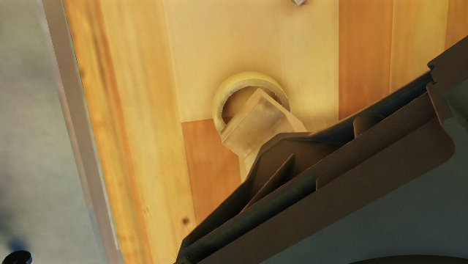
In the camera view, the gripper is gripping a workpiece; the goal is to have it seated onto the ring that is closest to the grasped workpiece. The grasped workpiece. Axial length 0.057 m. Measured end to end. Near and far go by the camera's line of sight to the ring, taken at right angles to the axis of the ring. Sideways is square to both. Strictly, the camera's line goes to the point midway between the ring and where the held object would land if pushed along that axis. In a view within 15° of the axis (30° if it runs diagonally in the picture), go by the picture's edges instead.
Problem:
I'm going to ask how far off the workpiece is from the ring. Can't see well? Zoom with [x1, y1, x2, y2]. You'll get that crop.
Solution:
[180, 50, 330, 200]
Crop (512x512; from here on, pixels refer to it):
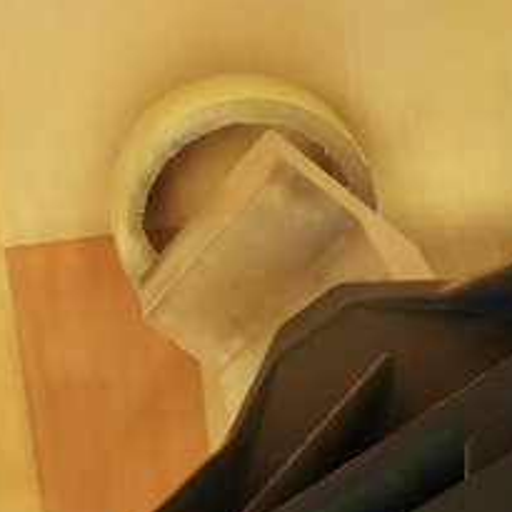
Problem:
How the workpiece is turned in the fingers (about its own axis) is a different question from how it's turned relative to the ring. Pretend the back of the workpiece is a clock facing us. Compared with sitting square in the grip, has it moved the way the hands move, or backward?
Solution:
It has moved backward, 3°.
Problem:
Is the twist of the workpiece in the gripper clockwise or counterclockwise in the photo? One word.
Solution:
counterclockwise
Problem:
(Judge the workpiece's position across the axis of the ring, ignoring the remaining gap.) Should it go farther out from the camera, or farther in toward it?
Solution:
Farther in toward the camera, 2.2 mm.
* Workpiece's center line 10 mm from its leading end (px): (286, 287)
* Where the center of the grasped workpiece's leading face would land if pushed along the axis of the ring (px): (265, 233)
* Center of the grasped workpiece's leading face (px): (276, 262)
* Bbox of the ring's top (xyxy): [116, 99, 378, 347]
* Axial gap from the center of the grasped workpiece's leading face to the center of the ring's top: 12.2 mm
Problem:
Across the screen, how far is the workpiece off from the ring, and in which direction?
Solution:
2.0 mm to the right
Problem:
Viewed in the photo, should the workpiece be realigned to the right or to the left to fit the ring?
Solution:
Left
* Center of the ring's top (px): (248, 226)
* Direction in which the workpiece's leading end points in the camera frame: [-0.07, -0.36, 0.93]
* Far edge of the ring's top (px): (292, 337)
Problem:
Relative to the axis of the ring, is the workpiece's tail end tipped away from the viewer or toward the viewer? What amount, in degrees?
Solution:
1° toward
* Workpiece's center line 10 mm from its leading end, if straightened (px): (287, 288)
